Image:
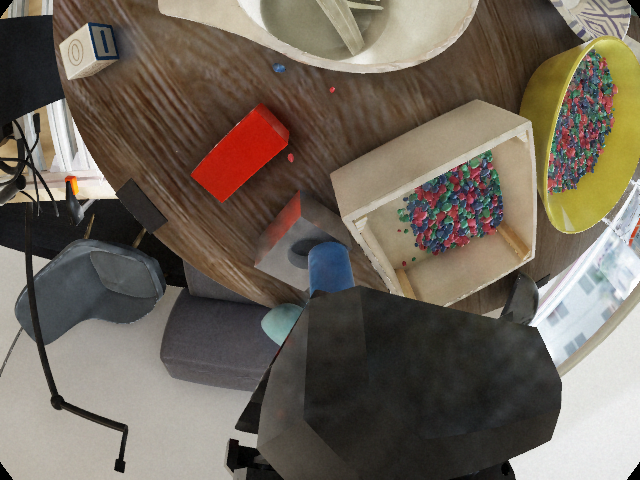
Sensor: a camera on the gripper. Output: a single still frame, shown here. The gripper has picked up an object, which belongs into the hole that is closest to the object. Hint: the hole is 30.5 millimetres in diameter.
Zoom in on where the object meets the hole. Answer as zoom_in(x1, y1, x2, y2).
zoom_in(280, 180, 410, 310)
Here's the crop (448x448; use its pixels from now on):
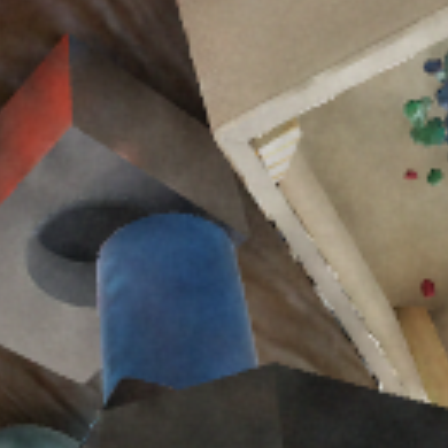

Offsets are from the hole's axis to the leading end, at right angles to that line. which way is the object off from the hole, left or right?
right

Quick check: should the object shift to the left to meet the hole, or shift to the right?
It should shift to the left.

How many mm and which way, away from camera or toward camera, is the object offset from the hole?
3.3 mm away from the camera.

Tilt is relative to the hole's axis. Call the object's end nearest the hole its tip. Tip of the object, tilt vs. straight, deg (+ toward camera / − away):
3°

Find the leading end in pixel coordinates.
(166, 263)

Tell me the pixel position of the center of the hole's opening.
(97, 256)

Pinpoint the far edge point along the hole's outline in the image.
(105, 307)

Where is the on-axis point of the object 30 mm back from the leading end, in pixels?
(181, 375)

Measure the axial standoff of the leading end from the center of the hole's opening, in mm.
1.1 mm

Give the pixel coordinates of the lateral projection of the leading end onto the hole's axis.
(98, 259)

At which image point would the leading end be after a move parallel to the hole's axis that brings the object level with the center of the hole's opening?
(165, 259)
